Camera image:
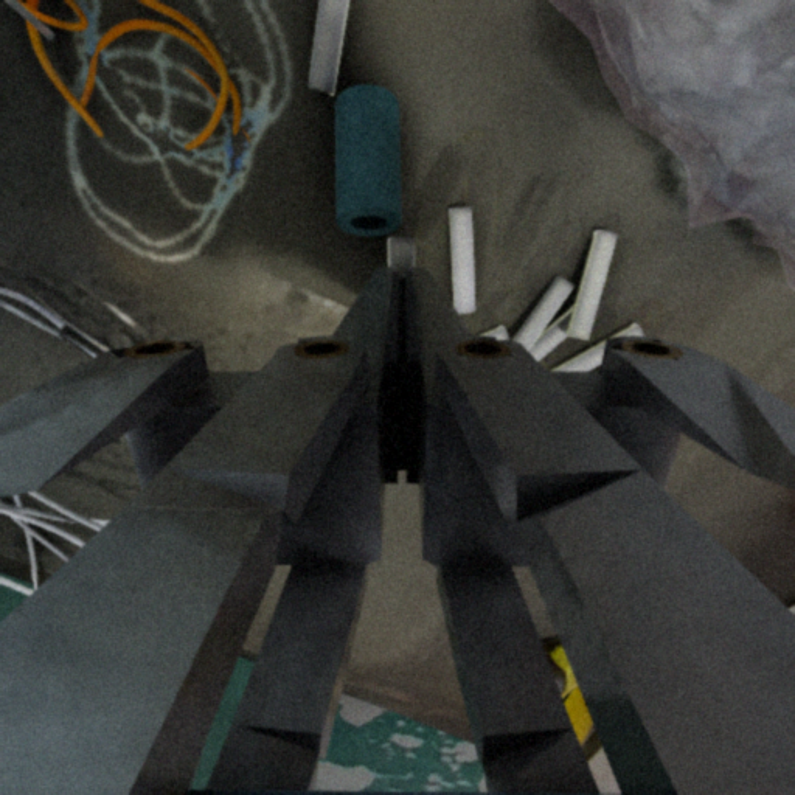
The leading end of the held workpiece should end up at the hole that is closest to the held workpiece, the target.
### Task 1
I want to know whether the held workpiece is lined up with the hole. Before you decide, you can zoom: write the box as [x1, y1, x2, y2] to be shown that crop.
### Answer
[340, 140, 530, 330]
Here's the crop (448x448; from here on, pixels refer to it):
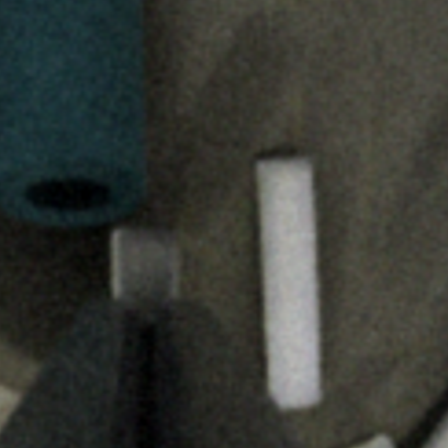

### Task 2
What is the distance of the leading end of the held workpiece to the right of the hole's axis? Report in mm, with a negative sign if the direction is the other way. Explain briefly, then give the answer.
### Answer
Leading end at (144, 228), hole at (69, 195)
Gap along the axis ≈ 3.5 mm
Pushed straight in, it lands at (144, 200)
Its miss has a component of 75.0 px to the right
Scale that way ≈ 8.33 px/mm
Offset = 75.0 / 8.33 = 9.0 mm
Final answer: 9.0

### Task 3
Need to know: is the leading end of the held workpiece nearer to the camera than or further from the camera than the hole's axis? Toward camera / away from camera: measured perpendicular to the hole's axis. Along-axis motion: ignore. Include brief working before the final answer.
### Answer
Leading end at (144, 228), hole at (69, 195)
Gap along the axis ≈ 3.5 mm
Pushed straight in, it lands at (144, 200)
Its miss has a component of 5.5 px further from the camera
Scale that way ≈ 3.65 px/mm
Offset = 5.5 / 3.65 = 1.5 mm
Final answer: Further

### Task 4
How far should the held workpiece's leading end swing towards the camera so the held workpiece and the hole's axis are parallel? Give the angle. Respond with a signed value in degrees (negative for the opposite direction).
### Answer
-20
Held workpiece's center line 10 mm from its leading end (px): (145, 313)
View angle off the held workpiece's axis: 87°
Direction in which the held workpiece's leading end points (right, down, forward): [-0.01, -0.96, -0.28]
